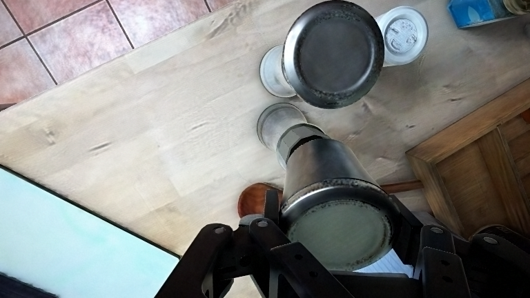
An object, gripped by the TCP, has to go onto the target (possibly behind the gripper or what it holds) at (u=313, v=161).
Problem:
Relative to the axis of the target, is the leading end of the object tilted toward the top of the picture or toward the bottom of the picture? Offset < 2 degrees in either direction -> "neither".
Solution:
Up

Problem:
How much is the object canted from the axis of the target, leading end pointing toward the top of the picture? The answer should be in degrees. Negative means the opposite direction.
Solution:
18

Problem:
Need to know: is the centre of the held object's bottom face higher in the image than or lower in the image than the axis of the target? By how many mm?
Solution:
1 mm lower

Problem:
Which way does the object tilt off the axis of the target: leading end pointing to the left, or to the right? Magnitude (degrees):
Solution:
6 degrees right

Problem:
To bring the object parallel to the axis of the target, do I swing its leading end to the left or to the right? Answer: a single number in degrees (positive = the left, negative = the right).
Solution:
6

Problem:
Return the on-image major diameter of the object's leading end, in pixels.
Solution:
71

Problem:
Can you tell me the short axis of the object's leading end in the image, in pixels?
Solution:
57

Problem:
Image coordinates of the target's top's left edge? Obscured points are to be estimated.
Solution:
[285, 161]

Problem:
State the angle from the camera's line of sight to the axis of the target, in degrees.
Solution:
22

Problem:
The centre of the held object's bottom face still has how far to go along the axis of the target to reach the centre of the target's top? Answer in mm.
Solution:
17 mm

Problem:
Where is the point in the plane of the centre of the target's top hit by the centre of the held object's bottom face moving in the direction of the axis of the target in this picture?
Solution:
[314, 162]
